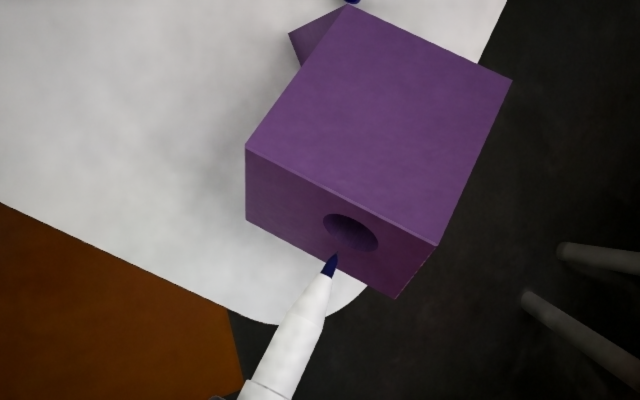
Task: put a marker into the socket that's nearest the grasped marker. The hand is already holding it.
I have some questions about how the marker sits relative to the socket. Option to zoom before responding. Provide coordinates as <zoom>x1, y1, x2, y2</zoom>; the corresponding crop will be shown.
<zoom>120, 80, 440, 400</zoom>
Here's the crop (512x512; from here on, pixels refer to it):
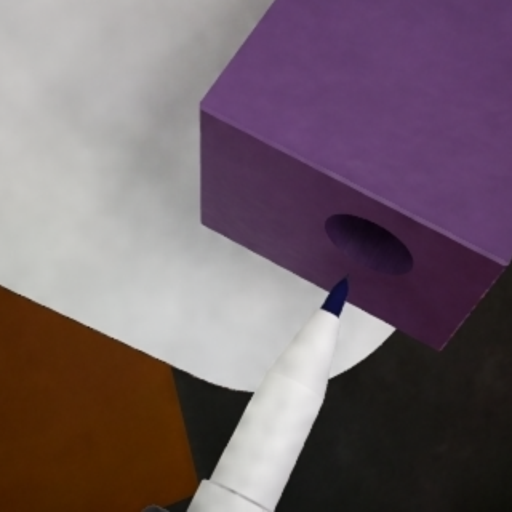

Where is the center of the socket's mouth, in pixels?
[368, 245]

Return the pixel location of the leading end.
[349, 272]

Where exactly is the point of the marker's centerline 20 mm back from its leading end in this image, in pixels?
[287, 401]

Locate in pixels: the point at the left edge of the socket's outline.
[325, 221]

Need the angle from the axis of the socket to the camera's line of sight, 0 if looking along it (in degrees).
64

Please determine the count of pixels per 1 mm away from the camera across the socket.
2.9

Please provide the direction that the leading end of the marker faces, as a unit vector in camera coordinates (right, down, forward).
[0.43, -0.82, 0.38]

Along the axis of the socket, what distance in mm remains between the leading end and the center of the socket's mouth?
7 mm

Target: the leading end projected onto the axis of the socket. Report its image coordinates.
[348, 281]

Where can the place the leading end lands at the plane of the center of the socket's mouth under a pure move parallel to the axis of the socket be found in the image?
[369, 236]

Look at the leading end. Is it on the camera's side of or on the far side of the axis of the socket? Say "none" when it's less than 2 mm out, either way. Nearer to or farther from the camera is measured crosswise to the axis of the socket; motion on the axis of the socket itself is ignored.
Camera's side

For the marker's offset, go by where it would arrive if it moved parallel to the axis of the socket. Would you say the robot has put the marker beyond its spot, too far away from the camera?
No

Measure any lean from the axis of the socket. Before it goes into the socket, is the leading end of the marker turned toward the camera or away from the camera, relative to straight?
toward

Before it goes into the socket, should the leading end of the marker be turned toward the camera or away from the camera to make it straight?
away

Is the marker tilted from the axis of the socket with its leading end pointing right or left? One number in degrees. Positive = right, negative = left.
-3

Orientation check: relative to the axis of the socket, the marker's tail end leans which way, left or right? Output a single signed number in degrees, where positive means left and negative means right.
-3

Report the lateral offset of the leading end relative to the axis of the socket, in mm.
3
